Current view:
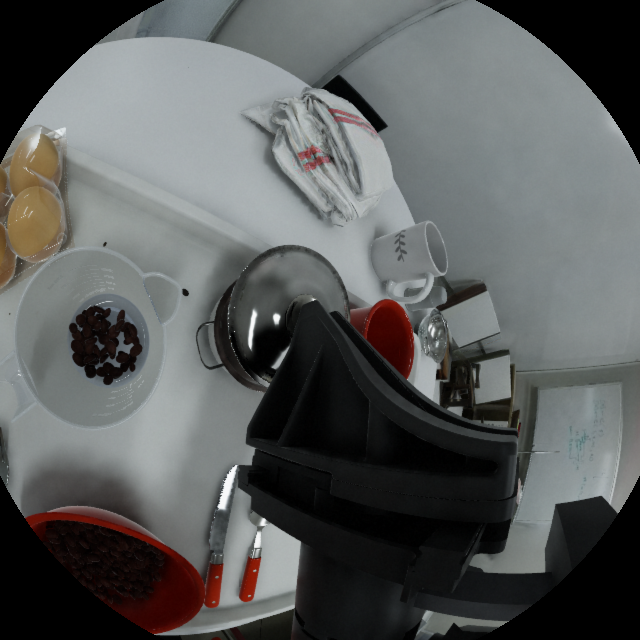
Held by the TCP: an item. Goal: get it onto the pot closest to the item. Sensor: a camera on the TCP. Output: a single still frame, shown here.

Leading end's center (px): (298, 319)
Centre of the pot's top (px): (274, 330)
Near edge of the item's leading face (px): (227, 327)
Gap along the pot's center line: 46 mm
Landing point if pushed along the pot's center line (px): (264, 324)
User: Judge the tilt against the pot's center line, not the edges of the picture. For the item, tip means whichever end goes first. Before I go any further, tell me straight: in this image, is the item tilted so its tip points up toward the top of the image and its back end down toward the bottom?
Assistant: Yes
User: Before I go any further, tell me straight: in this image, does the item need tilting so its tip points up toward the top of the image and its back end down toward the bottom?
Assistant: No
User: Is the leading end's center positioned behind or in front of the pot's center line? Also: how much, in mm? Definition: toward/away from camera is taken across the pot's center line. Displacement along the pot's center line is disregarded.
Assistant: In front, 8 mm
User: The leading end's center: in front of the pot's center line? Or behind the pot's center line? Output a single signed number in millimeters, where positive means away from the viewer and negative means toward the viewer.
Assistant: -8
